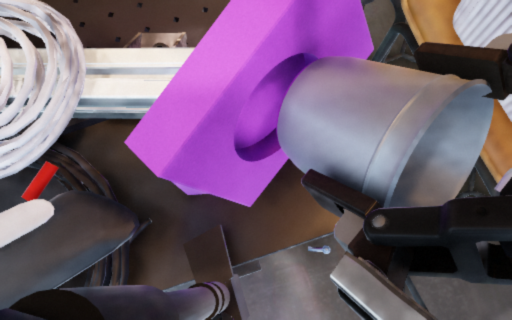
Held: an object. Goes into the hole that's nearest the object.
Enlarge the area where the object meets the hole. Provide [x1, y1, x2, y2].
[200, 0, 510, 310]
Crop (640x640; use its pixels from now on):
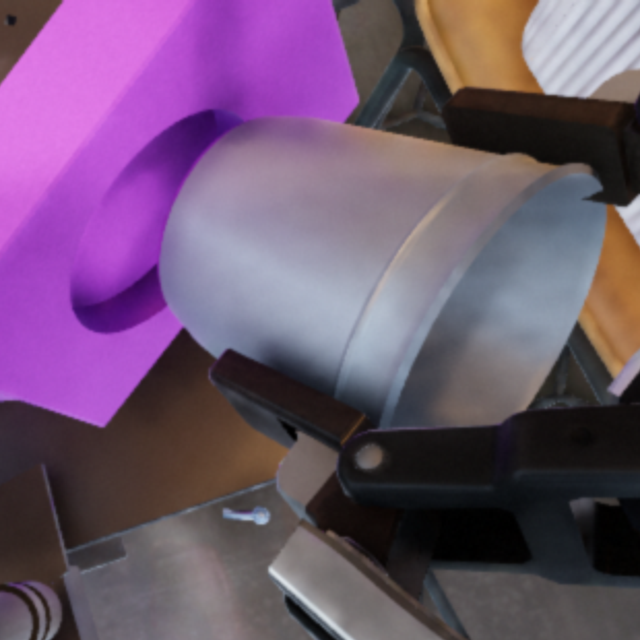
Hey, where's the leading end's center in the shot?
(237, 224)
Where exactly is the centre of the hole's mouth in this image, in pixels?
(166, 228)
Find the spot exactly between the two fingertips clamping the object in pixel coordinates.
(325, 242)
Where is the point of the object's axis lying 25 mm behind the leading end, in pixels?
(313, 261)
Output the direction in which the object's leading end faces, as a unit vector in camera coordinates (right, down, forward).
[-0.64, -0.43, 0.64]
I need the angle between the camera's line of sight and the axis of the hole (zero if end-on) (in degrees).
61
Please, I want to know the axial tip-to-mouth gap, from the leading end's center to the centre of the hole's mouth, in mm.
12
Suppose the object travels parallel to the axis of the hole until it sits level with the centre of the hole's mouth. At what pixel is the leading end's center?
(203, 201)
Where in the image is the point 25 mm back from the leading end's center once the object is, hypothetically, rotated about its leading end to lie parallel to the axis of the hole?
(314, 277)
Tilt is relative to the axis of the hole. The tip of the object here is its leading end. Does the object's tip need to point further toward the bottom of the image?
No
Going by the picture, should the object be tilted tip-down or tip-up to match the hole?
tip-up
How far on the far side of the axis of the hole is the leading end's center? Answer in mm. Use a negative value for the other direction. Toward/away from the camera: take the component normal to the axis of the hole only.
8
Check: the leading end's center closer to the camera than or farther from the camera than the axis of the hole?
farther
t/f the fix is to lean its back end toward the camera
false
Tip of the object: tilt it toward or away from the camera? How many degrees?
Toward, 12°
